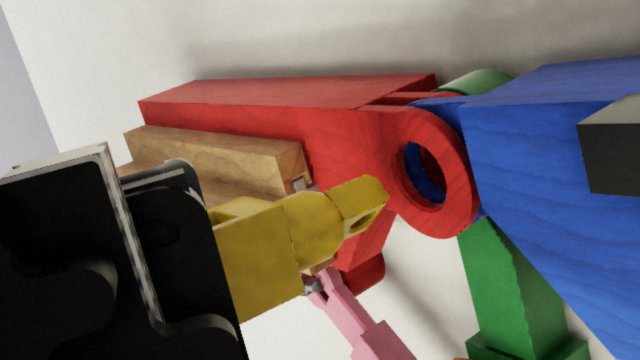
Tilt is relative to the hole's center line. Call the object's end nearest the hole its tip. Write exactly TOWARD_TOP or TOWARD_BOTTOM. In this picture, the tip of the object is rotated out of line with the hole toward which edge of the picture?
TOWARD_BOTTOM
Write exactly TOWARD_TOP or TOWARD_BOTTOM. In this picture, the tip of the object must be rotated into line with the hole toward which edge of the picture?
TOWARD_TOP
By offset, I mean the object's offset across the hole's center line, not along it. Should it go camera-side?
Yes.
